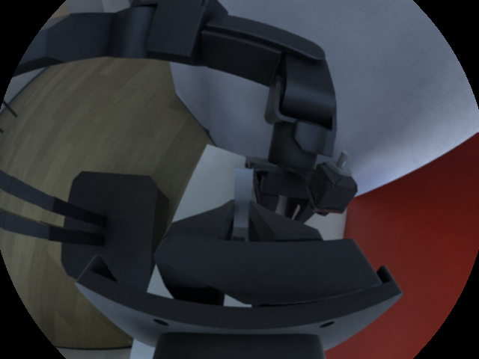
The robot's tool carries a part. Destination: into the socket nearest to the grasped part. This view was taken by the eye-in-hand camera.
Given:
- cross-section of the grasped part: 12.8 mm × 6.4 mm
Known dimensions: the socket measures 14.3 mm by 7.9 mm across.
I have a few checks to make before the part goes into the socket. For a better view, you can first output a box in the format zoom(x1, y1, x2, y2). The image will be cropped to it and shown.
zoom(200, 180, 300, 280)
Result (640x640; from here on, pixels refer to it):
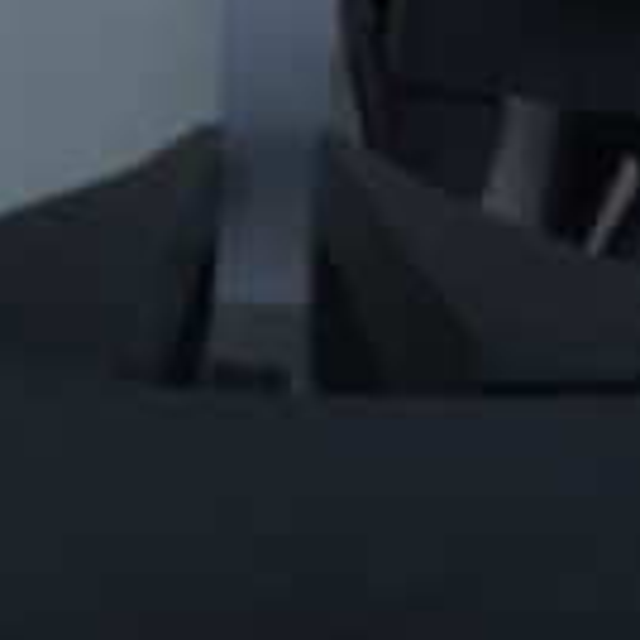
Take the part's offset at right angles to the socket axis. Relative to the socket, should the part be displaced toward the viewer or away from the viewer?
Away from the viewer
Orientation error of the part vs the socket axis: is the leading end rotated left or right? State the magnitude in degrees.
Right, 5.8 deg
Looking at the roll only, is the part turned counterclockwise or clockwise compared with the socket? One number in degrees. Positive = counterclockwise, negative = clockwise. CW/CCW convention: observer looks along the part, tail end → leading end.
-0.8
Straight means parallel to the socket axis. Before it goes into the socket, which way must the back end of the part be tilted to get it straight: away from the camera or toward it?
The back end must be tilted 12.1° away from the camera.
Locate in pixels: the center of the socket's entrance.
(235, 377)
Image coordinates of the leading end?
(259, 287)
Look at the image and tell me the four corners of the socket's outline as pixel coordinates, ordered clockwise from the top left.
(186, 355), (284, 370), (286, 398), (184, 383)
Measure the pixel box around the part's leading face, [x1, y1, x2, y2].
[209, 270, 307, 305]
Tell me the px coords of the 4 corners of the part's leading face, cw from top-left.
(212, 270), (307, 275), (307, 305), (209, 299)
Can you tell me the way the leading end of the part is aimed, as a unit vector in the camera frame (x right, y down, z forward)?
[-0.05, 0.92, 0.38]
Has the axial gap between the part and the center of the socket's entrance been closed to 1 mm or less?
No
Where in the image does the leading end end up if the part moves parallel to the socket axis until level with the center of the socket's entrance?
(238, 393)
